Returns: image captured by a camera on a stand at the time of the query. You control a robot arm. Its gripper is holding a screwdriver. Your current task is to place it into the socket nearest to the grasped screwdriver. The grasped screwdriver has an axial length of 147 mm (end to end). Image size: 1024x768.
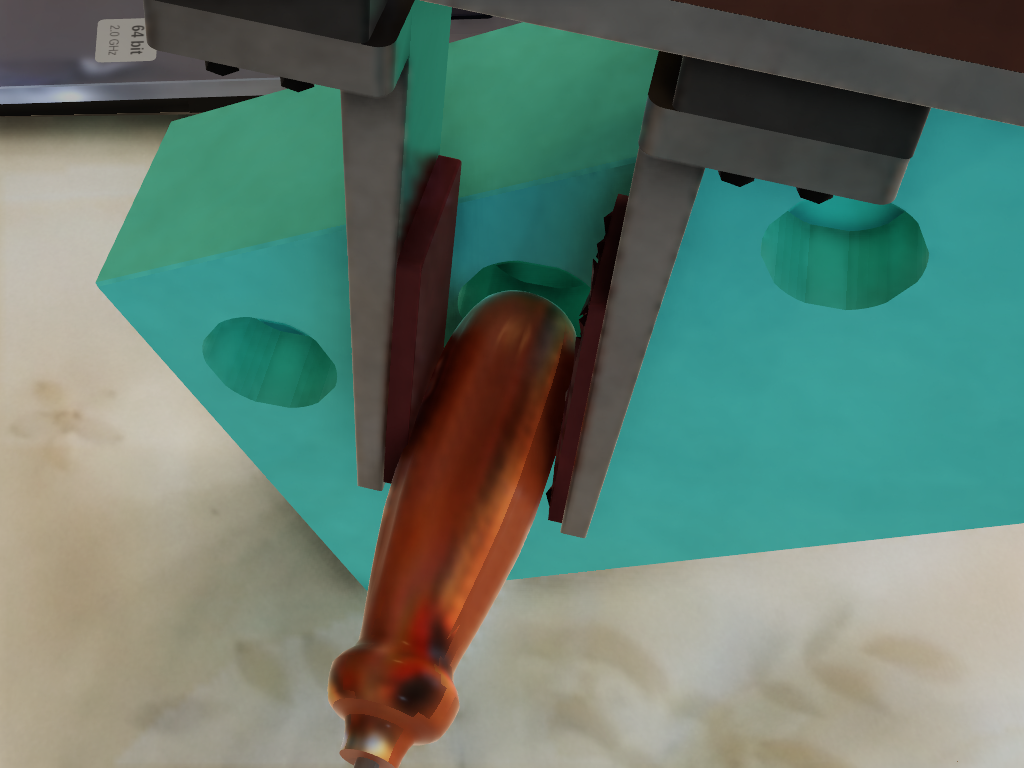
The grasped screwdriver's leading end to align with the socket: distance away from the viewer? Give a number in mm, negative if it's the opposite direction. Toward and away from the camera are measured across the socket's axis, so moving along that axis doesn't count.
+2.8
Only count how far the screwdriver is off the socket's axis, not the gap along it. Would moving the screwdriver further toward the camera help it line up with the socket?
No
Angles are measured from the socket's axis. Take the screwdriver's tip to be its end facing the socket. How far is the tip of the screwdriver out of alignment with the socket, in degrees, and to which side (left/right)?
6.1 degrees, right
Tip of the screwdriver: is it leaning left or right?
Right.
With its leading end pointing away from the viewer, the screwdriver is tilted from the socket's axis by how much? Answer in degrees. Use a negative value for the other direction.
-7.7
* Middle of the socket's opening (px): [531, 313]
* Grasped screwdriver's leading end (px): [531, 310]
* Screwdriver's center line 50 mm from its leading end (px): [420, 617]
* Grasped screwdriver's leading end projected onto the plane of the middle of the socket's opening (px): [533, 300]
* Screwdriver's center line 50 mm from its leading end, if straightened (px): [465, 604]
